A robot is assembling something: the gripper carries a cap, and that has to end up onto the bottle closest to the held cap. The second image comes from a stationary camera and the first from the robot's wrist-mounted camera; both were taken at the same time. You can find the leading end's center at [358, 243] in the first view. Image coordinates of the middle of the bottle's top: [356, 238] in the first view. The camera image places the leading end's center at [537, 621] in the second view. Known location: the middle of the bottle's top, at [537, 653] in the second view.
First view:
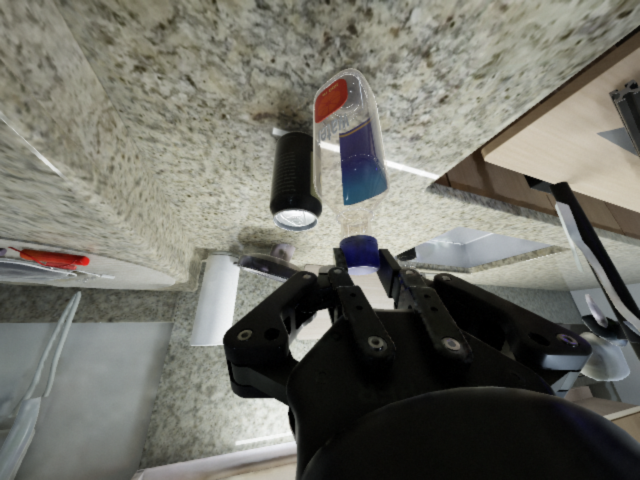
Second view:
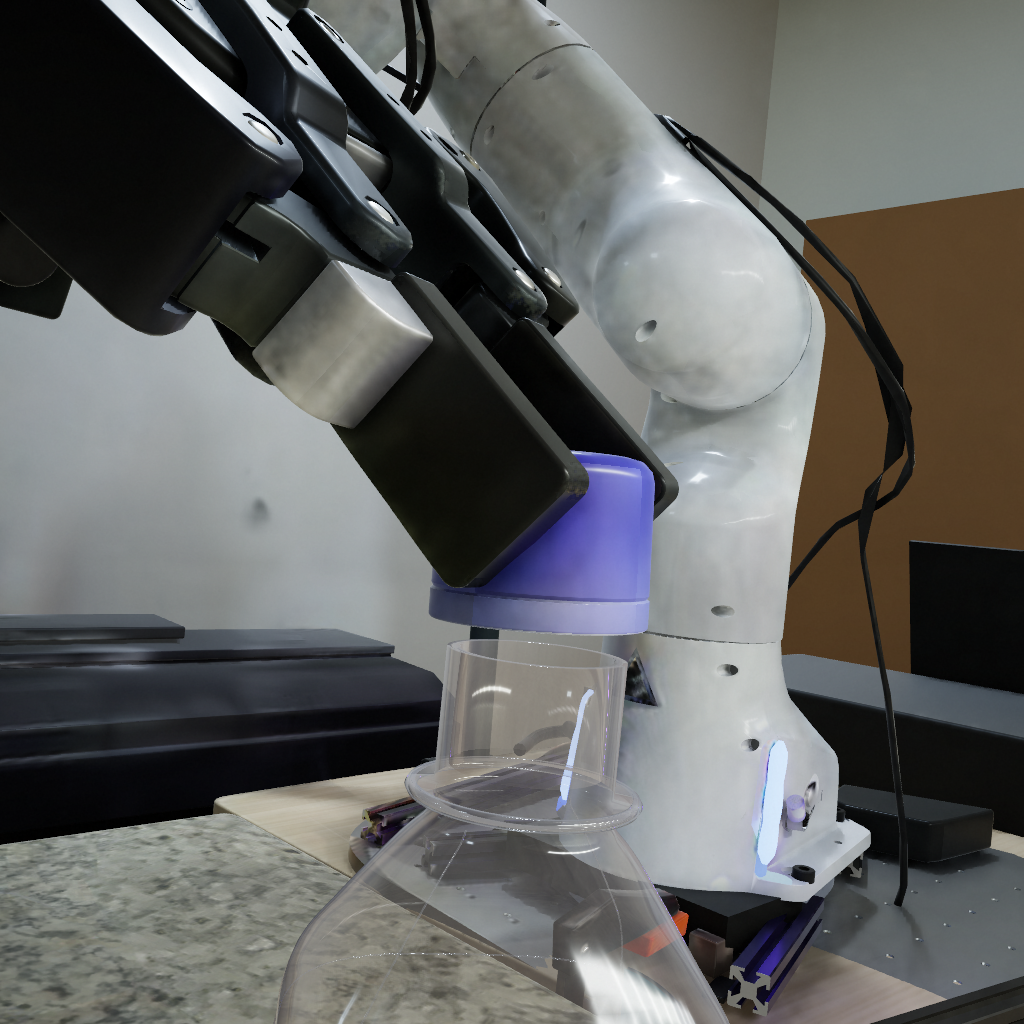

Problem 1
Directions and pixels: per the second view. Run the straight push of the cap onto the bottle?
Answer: Yes. It's lined up and straight, so slide it straight on.

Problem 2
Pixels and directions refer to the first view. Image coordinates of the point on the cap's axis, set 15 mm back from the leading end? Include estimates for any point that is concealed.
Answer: [359, 260]

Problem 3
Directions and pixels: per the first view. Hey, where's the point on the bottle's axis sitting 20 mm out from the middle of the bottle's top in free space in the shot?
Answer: [358, 261]

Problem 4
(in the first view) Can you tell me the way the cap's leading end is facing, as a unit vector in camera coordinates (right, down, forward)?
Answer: [-0.01, -0.91, 0.42]

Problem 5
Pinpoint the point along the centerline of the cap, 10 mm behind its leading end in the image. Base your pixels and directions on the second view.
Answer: [542, 550]

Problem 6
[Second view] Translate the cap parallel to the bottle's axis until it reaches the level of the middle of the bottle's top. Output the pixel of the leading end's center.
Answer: [534, 652]

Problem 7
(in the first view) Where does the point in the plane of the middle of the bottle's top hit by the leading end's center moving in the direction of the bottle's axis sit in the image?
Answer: [357, 238]

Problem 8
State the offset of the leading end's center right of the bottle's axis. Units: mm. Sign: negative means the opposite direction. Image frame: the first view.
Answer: 0.7
